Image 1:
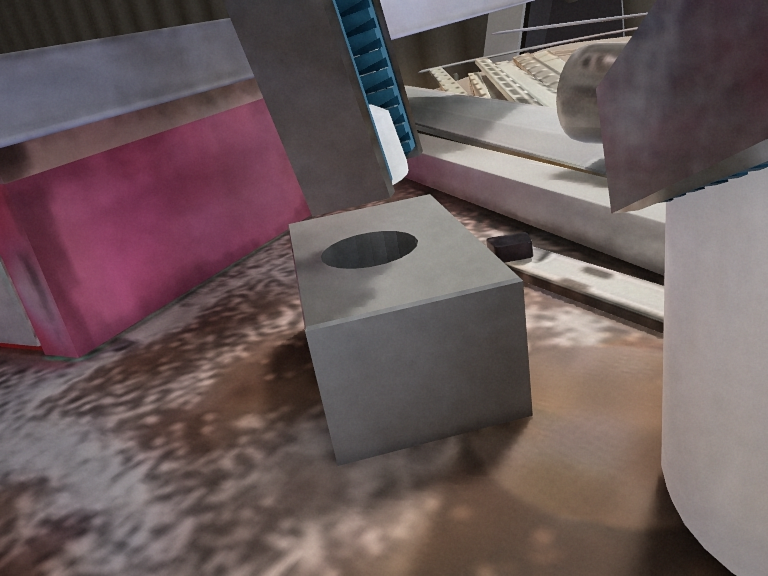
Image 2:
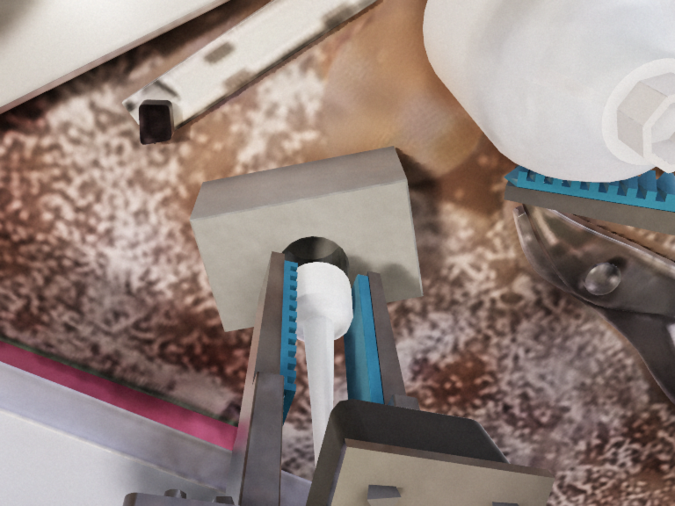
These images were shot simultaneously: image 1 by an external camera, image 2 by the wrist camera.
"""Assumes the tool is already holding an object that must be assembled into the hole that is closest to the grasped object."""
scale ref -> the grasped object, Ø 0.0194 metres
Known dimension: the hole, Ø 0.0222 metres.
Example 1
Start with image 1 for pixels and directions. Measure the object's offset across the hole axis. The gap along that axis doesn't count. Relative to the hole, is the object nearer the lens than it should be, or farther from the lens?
Nearer
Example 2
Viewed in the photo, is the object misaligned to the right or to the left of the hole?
Right
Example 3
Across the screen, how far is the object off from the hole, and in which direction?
2 mm to the right
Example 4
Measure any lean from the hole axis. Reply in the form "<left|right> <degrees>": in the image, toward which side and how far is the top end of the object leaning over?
left 10
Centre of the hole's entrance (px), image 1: [369, 248]
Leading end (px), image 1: [366, 184]
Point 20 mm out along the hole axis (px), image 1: [353, 162]
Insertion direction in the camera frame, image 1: [0.16, 0.90, 0.41]
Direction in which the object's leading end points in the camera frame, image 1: [0.33, 0.86, 0.40]
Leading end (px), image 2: [317, 287]
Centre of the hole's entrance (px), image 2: [313, 268]
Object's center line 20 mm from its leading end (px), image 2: [319, 337]
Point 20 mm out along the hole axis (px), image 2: [314, 303]
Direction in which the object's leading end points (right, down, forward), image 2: [-0.05, -0.61, 0.79]
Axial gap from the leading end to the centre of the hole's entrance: 15 mm
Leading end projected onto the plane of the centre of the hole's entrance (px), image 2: [315, 263]
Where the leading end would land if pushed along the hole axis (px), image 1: [377, 248]
